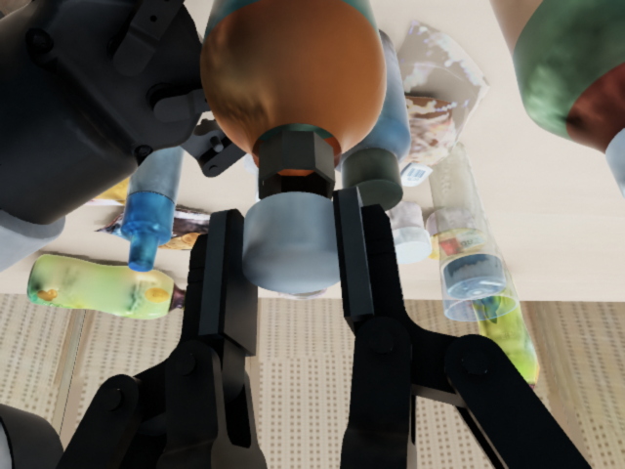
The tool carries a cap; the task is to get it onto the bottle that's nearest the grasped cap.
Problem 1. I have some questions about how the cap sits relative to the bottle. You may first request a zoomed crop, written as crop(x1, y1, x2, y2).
crop(210, 140, 380, 310)
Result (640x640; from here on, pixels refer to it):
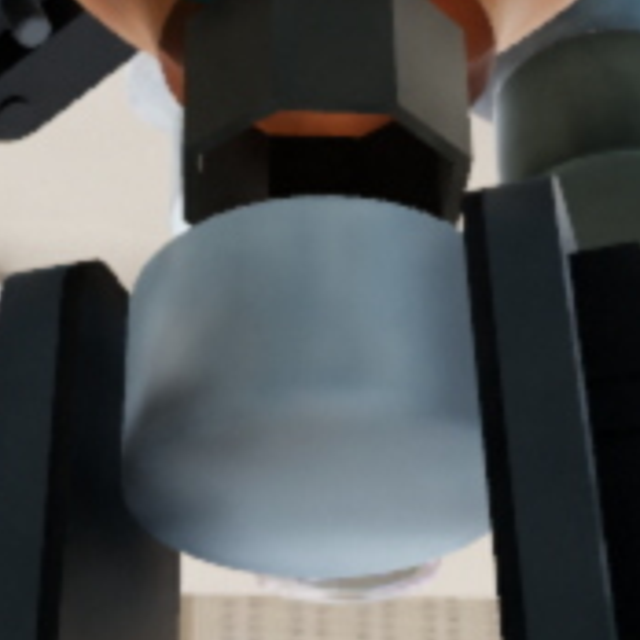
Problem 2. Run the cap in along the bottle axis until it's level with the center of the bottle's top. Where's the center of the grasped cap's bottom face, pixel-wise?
(318, 209)
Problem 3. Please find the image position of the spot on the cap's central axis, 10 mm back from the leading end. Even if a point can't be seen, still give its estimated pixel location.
(323, 415)
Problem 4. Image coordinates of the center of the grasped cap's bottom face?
(320, 303)
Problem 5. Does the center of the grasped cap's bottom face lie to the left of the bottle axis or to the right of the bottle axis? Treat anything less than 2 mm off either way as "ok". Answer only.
ok
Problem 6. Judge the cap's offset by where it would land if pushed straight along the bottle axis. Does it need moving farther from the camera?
No.
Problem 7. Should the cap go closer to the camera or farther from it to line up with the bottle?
Closer
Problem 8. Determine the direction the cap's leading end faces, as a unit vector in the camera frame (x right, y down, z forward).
[-0.04, -0.85, 0.52]
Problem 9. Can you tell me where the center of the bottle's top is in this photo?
(324, 191)
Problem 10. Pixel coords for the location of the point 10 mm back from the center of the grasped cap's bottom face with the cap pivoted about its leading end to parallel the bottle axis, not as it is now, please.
(322, 415)
